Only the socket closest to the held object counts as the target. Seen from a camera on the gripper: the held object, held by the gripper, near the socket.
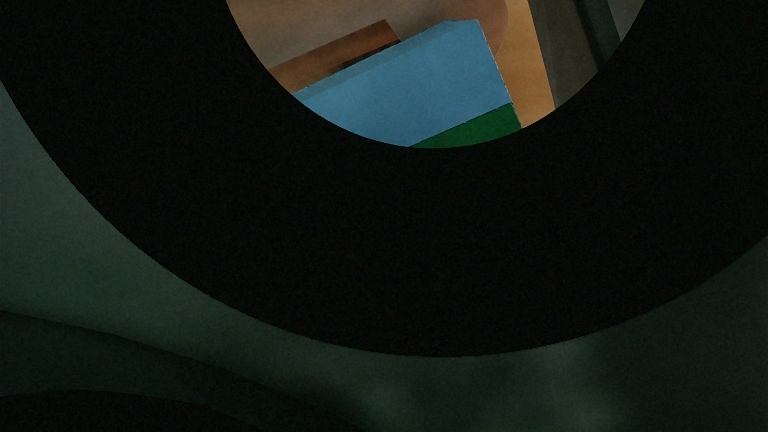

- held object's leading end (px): [351, 103]
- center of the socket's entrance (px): [276, 103]
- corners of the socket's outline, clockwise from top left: [111, 136], [384, 18], [424, 74], [196, 166]
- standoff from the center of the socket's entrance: 6.8 mm
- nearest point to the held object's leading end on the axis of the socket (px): [283, 130]
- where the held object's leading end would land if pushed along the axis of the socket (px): [343, 76]
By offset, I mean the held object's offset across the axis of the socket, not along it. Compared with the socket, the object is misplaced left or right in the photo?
Right
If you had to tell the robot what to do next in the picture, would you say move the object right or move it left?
I'd say move it left.
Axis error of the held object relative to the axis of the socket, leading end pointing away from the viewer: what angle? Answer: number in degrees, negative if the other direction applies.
+10
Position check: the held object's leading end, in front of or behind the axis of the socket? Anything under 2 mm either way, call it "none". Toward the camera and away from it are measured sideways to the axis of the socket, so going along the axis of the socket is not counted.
in front
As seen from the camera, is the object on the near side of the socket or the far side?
near
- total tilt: 10°
